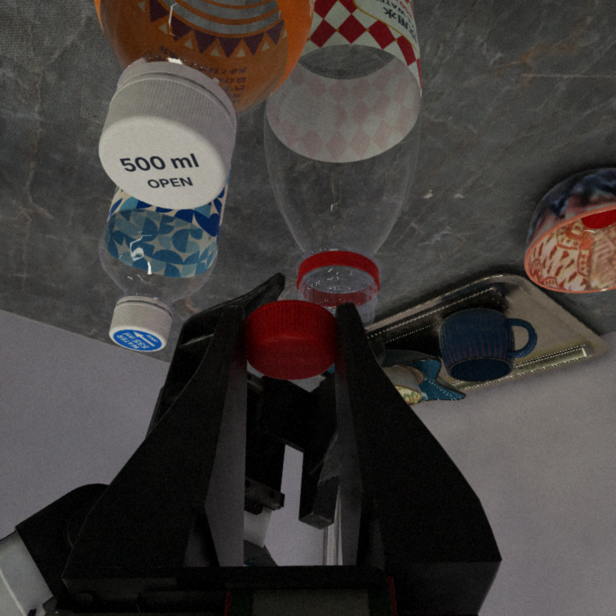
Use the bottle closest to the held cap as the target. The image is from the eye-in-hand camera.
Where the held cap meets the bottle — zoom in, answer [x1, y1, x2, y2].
[190, 160, 450, 420]
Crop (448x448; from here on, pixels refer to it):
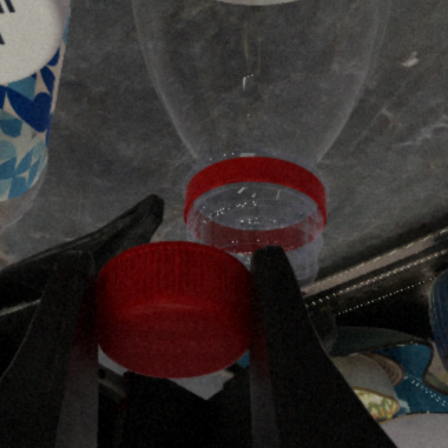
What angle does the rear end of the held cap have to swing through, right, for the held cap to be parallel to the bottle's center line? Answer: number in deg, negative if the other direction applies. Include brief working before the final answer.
Leading end at (175, 286)
10 mm back along its center line: (174, 333)
If it were straight, that would be at (171, 335)
The difference has a component of 3.2 px right
At about 5.6 px/mm, that's 3.2 / 5.6 = 0.6 mm
Its rear end leans asin(0.6 / 10) = 3° that way, so its leading end points left
Answer: -3
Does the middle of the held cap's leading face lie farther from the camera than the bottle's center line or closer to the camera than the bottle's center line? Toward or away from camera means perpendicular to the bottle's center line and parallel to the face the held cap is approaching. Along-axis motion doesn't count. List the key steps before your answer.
Leading end at (175, 286), bottle at (253, 272)
Gap along the axis ≈ 5.6 mm
Pushed straight on, it lands at (177, 260)
Its miss has a component of 8.6 px closer to the camera
Scale that way ≈ 2.55 px/mm
Offset = 8.6 / 2.55 = 3.4 mm
Answer: closer
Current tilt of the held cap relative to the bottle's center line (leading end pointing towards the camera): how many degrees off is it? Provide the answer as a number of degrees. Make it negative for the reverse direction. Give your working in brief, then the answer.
If it were straight, the held cap would be seen about 63° from end-on
It's seen about 56° from end-on
Its rear end leans 63 - 56 = 7° closer to the camera, so its leading end points farther from the camera
Answer: -7
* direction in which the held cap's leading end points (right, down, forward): [-0.01, -0.81, 0.58]
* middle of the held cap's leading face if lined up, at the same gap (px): (252, 298)
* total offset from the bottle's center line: 14.9 mm
